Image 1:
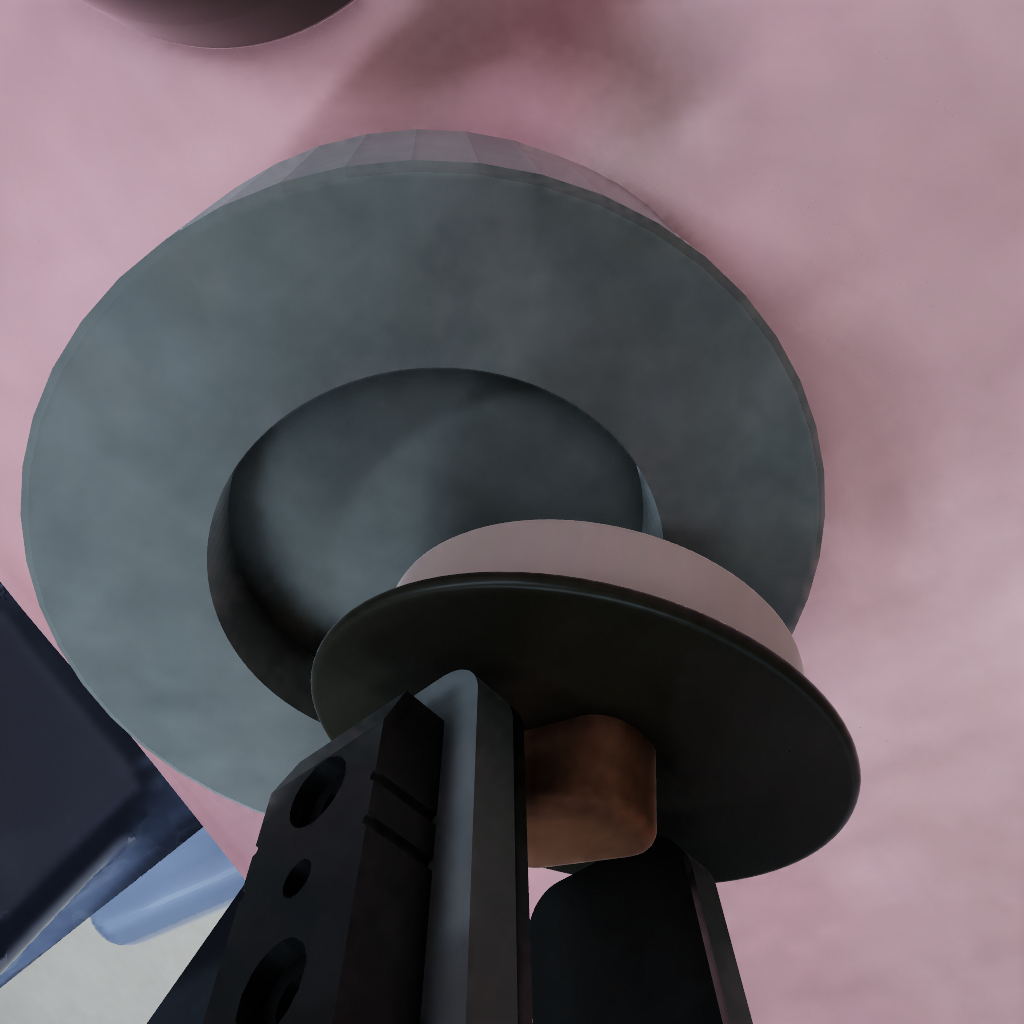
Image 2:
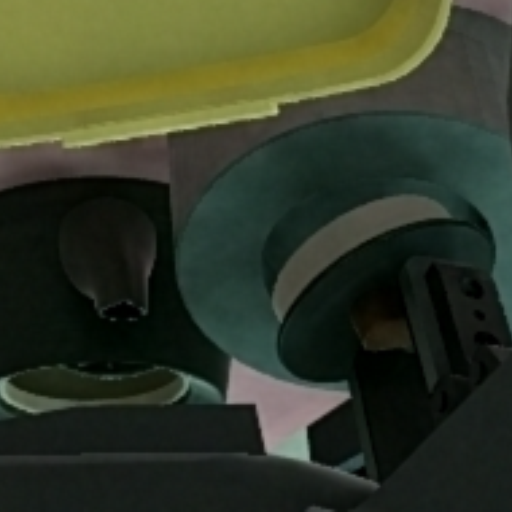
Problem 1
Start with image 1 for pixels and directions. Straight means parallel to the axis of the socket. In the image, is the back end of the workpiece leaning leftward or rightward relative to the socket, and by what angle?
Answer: Leftward, 19°

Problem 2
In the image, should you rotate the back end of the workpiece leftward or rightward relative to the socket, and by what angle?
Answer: Rightward, 19°

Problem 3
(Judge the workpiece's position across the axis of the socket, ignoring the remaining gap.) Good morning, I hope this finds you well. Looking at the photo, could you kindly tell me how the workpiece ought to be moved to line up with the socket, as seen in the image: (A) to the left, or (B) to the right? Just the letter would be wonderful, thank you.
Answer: A

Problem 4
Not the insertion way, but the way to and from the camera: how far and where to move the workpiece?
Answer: 4.3 mm closer to the camera

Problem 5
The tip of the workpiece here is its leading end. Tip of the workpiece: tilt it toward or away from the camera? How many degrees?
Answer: Away, 13°
